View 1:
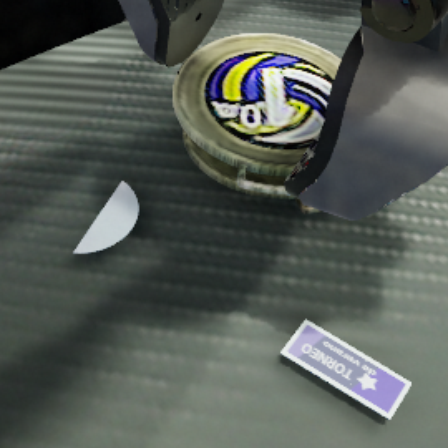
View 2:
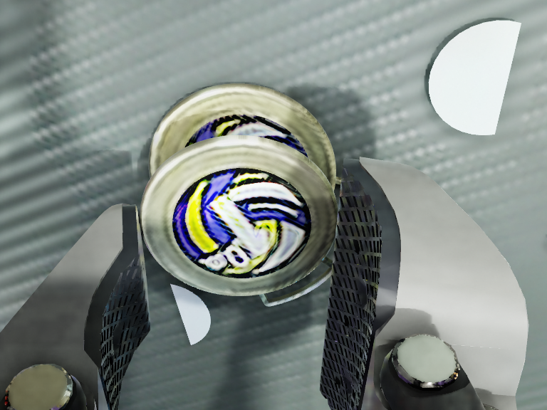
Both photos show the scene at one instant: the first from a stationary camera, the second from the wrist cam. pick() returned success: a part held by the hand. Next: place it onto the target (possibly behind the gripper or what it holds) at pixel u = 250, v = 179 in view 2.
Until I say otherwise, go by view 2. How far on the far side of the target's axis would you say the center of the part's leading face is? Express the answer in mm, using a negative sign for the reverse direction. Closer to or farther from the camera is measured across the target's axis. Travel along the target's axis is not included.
5.3
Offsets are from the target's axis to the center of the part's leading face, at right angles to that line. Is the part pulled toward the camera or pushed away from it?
pushed
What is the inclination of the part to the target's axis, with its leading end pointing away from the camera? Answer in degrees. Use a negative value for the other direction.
-3
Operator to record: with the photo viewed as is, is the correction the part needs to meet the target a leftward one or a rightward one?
Leftward
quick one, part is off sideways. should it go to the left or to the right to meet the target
to the left
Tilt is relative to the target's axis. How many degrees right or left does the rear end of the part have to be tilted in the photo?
6° left.
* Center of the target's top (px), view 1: (283, 132)
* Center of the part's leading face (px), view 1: (274, 108)
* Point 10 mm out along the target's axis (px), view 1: (287, 93)
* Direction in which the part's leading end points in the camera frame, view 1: [0.00, 0.56, 0.83]
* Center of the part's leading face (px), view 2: (246, 226)
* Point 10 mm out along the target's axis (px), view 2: (245, 204)
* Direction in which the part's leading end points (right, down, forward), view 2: [-0.03, -0.59, 0.81]
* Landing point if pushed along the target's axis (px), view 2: (250, 201)
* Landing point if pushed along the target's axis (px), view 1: (270, 146)
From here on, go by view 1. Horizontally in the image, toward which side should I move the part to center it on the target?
The right.
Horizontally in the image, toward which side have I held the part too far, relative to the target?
The left.
